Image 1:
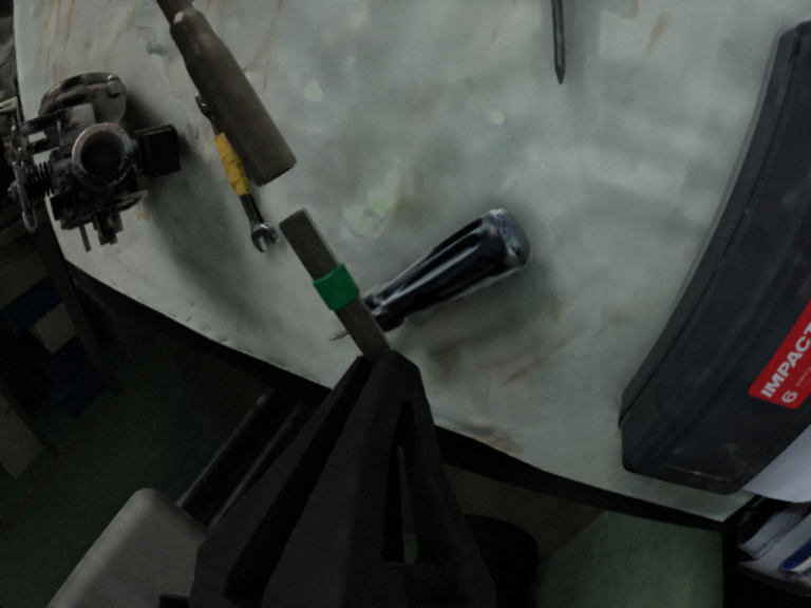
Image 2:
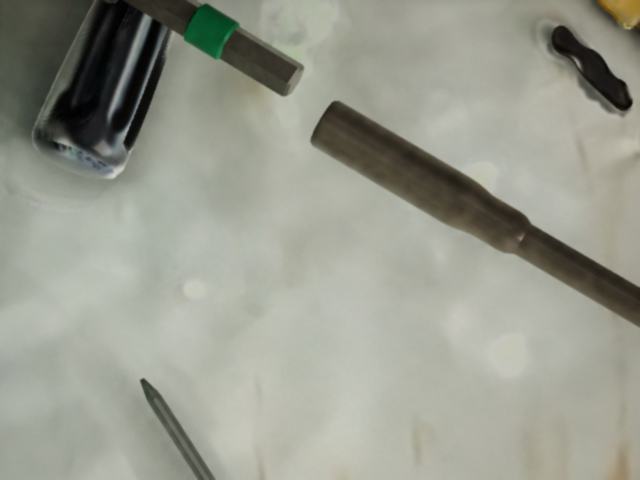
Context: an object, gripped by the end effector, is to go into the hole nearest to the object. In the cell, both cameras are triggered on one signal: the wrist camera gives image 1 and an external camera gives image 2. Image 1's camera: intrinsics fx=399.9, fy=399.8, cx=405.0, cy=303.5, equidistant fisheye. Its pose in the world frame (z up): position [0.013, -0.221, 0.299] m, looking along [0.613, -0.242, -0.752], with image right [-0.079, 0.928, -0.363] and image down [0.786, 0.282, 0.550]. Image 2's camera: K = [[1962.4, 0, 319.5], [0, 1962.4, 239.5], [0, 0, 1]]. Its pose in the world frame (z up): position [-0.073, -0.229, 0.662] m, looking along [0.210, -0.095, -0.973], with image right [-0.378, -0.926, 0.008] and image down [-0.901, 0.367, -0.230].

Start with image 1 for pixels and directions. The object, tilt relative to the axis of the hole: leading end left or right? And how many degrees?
Right, 1°

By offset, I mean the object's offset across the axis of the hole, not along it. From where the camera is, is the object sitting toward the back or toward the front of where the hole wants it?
back

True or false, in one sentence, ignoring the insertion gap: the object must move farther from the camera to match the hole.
False, it must not move farther from the camera.

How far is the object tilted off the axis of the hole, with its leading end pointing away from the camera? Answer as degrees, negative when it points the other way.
0
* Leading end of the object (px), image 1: (291, 215)
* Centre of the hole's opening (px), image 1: (278, 175)
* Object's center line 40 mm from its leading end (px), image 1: (366, 332)
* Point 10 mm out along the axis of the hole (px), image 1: (298, 207)
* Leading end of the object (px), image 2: (295, 82)
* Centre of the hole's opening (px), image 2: (322, 121)
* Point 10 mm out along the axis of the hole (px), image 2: (286, 100)
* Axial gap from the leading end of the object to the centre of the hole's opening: 11 mm
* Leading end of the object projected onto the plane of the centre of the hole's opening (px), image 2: (334, 105)
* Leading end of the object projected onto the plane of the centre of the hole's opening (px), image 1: (269, 182)
